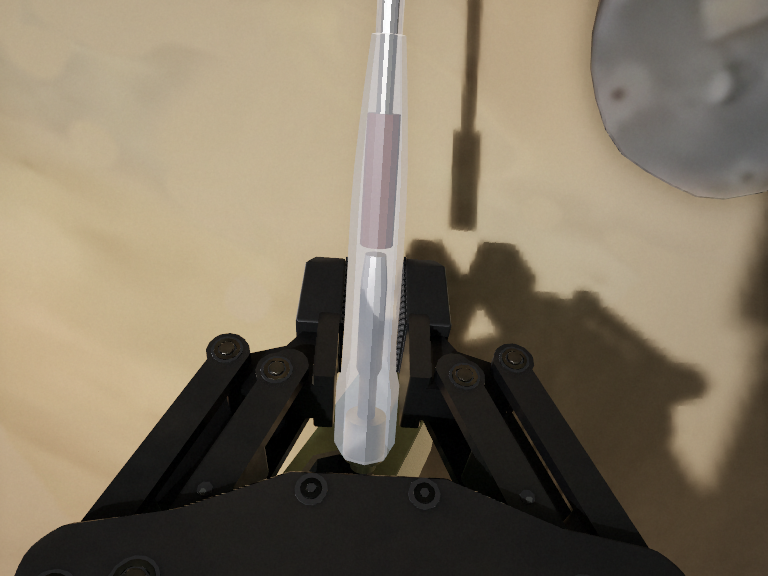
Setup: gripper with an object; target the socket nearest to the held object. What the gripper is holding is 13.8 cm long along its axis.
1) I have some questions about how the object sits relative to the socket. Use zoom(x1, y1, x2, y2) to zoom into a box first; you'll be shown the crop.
zoom(250, 296, 530, 576)
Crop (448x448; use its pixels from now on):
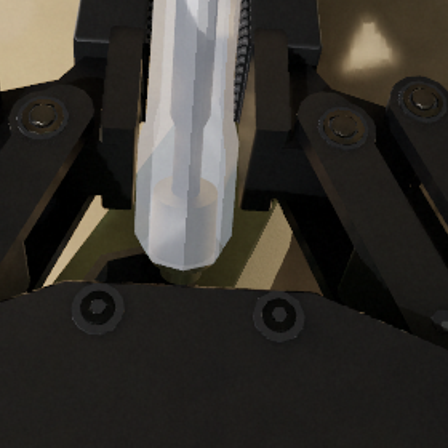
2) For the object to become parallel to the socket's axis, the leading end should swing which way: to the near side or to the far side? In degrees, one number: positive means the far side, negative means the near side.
8
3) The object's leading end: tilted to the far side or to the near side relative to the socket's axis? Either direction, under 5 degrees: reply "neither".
near side
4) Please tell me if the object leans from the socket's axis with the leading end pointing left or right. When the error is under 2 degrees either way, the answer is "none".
right
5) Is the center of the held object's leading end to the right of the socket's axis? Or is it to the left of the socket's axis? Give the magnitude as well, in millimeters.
5.6 mm right
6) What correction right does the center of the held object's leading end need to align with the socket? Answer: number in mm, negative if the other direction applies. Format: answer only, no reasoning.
-5.6
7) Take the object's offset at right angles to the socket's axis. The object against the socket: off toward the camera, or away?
toward the camera
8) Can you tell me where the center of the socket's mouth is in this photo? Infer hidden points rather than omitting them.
(140,287)
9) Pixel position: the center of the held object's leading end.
(180,275)
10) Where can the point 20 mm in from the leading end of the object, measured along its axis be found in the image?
(188,153)
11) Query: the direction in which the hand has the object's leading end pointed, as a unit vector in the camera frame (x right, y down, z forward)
[-0.06, 0.94, 0.32]
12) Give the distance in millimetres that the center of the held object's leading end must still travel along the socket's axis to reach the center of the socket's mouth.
5.5 mm
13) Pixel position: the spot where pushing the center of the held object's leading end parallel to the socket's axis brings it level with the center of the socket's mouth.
(176,303)
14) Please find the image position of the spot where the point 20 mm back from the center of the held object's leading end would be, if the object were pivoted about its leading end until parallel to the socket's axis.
(195,165)
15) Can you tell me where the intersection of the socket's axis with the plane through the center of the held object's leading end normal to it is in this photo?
(144,259)
